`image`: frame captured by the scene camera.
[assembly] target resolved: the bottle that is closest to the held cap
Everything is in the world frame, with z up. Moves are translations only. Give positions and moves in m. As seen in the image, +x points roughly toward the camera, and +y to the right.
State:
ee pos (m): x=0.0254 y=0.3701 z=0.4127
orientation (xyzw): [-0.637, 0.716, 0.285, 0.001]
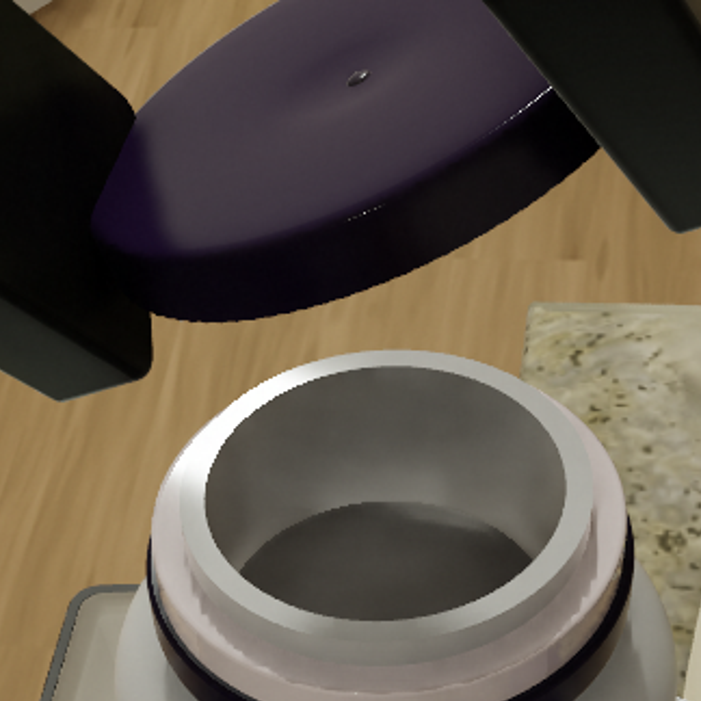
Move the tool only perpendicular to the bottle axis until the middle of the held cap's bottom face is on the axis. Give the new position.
x=0.0253 y=0.3700 z=0.4127

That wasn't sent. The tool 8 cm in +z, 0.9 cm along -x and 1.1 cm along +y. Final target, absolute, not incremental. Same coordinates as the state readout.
x=0.0164 y=0.3811 z=0.4927
